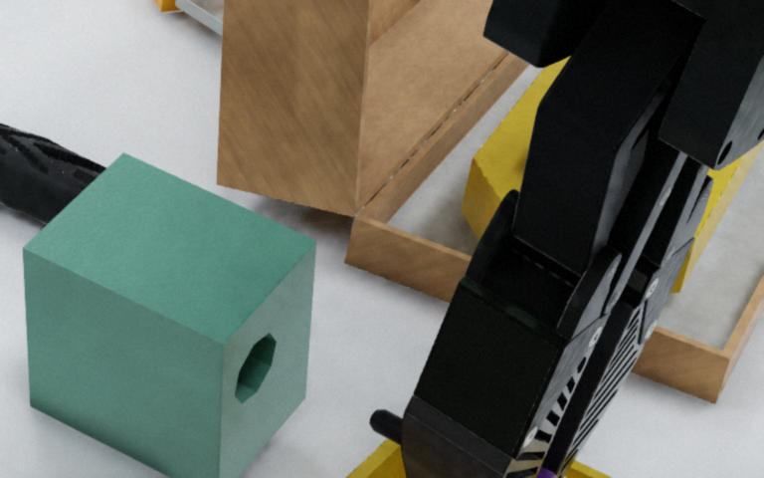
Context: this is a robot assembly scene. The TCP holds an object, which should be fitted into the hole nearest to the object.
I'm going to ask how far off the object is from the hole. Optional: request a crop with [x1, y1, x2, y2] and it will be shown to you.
[160, 188, 450, 478]
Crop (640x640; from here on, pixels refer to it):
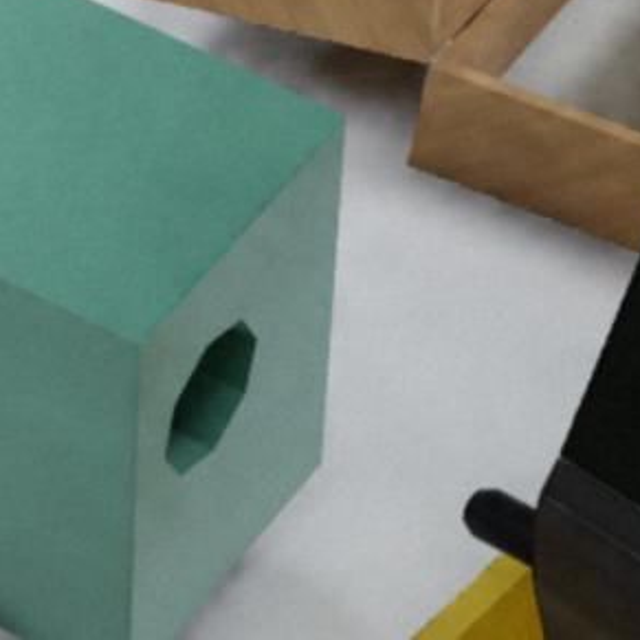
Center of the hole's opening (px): (211, 398)
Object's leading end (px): (471, 505)
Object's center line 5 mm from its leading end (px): (509, 525)
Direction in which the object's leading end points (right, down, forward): [-0.83, -0.42, 0.36]
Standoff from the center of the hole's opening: 32.1 mm
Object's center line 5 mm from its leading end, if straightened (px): (510, 524)
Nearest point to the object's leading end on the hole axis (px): (460, 517)
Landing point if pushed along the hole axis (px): (222, 385)

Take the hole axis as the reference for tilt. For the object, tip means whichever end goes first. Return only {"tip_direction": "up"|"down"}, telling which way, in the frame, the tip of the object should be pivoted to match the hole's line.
{"tip_direction": "down"}

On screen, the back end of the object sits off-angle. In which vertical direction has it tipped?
Down

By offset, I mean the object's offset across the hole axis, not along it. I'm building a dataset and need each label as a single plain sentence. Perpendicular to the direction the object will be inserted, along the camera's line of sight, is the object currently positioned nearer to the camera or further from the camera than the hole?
It is positioned further from the camera.

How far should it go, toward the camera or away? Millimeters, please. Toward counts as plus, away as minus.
+1.7 mm

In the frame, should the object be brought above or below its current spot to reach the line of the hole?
Below

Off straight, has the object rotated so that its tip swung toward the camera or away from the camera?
Away from the camera

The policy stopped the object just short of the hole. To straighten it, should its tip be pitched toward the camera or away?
Its tip should be pitched toward the camera.
